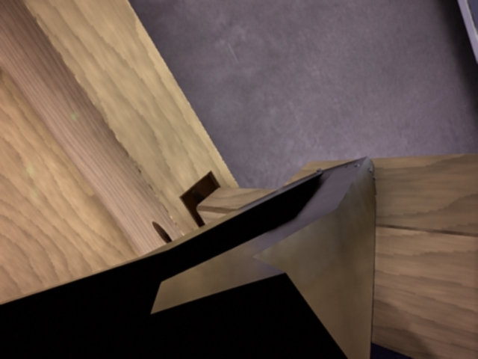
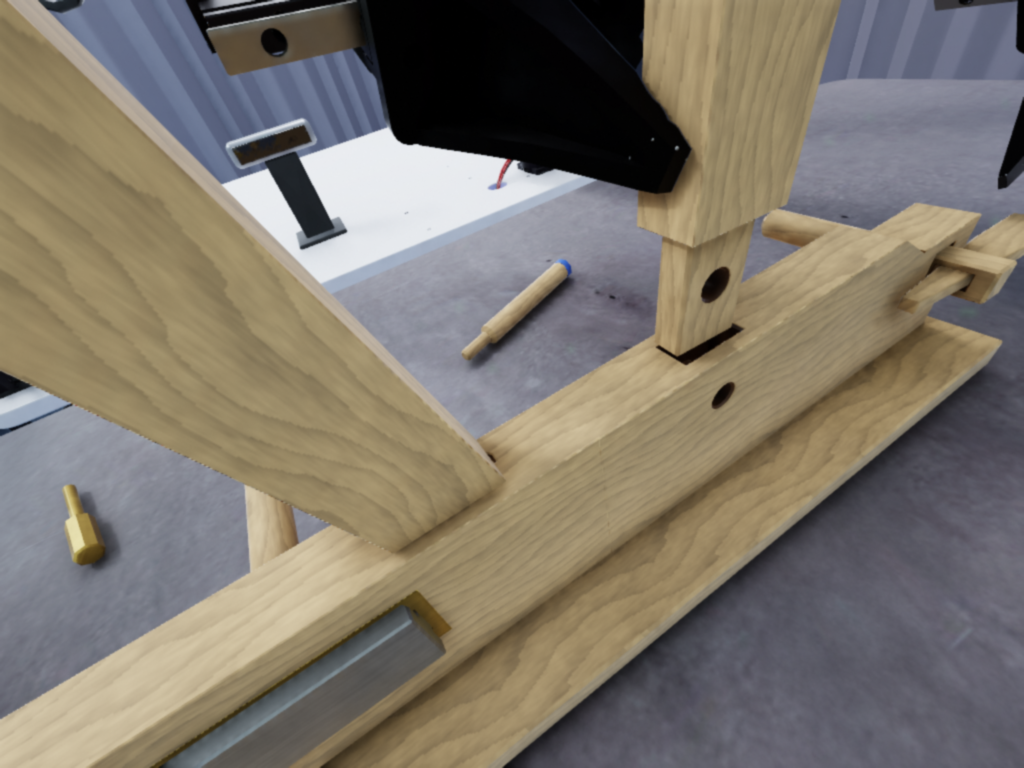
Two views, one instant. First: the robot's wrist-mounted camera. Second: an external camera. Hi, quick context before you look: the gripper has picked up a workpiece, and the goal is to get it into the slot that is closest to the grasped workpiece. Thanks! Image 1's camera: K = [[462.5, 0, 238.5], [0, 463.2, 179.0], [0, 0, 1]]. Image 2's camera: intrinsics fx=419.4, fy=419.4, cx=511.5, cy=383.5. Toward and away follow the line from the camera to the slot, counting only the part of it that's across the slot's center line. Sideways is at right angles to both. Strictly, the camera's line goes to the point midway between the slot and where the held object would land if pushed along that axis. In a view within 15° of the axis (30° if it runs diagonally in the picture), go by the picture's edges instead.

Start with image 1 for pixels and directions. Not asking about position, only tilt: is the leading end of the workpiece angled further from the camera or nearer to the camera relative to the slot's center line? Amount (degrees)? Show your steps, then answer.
Leading end at (226, 228)
50 mm back along its center line: (364, 251)
If it were straight, that would be at (366, 262)
The difference has a component of 4.0 px nearer to the camera
At about 3.55 px/mm, that's 4.0 / 3.55 = 1.1 mm
Its rear end leans asin(1.1 / 50) = 1° that way, so its leading end points further from the camera
=> Further, 1°
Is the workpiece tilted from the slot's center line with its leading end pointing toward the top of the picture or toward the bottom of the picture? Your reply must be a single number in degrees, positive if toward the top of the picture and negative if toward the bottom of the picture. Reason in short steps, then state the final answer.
Leading end at (226, 228)
50 mm back along its center line: (364, 251)
If it were straight, that would be at (366, 262)
The difference has a component of 10.8 px toward the top of the picture
At about 5.33 px/mm, that's 10.8 / 5.33 = 2.0 mm
Its rear end leans asin(2.0 / 50) = 2° that way, so its leading end points toward the bottom of the picture
=> -2
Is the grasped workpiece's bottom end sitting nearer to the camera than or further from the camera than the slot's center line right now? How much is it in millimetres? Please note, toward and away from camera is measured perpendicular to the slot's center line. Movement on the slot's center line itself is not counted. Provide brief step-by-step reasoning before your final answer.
Image 1: leading end at (226, 228), slot at (217, 217)
Image 2: leading end at (692, 336), slot at (699, 337)
Let g be the gap along the axis, d the offset away from image 1's camera, and s the offset downward in image 1
s ≈ 2.2 mm
In image 1 it looks 3.1 mm out along the axis: 0.53 g + 0.85 d - 0.01 s = 3.1
In image 2 it looks 0.4 mm out along the axis: 0.79 g - 0.61 d - 0.01 s = 0.4
Solving: g = 2.3 mm, d = 2.3 mm
=> Further, 2.3 mm
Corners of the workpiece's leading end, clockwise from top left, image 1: (193, 207), (219, 185), (257, 247), (233, 269)
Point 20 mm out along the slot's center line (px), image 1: (259, 227)
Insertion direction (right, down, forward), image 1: [-0.55, -0.04, 0.83]
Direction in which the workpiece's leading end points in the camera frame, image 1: [-0.54, 0.00, 0.84]
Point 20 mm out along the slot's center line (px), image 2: (706, 279)
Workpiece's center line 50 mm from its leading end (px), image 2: (719, 152)
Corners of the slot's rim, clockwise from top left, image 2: (657, 346), (711, 314), (743, 328), (686, 364)
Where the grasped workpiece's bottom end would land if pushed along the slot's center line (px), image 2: (691, 342)
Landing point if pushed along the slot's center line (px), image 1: (222, 226)
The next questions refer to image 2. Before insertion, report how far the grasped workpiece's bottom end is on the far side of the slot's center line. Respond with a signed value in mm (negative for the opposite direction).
-2.3
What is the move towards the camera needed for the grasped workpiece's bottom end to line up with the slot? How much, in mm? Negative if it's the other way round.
-2.3
